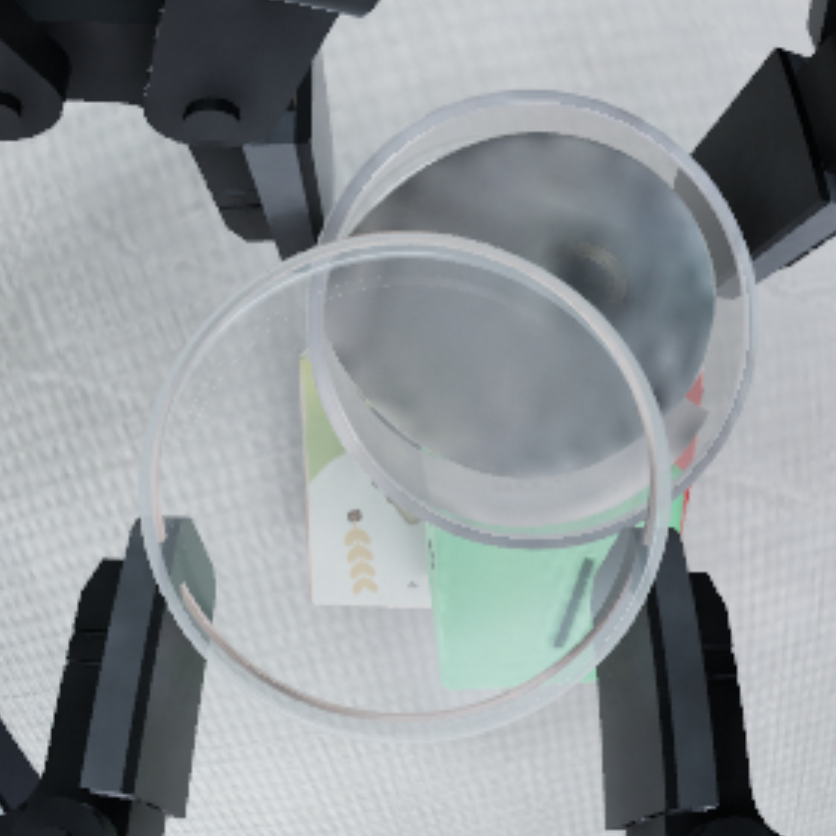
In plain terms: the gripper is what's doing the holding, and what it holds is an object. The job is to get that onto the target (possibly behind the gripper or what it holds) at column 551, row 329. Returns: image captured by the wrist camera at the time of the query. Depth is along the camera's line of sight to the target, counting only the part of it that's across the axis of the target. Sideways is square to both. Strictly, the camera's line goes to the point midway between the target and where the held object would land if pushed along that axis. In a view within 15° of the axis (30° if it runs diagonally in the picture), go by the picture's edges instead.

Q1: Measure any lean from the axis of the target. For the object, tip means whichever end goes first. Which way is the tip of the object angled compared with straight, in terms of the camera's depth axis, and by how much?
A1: Away from the camera, 3°
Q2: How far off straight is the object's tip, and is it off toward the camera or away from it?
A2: 3°, away from the camera
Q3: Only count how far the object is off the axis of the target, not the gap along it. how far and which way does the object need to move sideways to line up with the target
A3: 25.6 mm right
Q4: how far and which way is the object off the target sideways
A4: 25.6 mm left
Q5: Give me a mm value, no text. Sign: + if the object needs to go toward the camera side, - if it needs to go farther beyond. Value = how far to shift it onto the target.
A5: 8.4
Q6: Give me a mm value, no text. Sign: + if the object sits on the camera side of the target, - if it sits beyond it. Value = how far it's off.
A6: -8.4
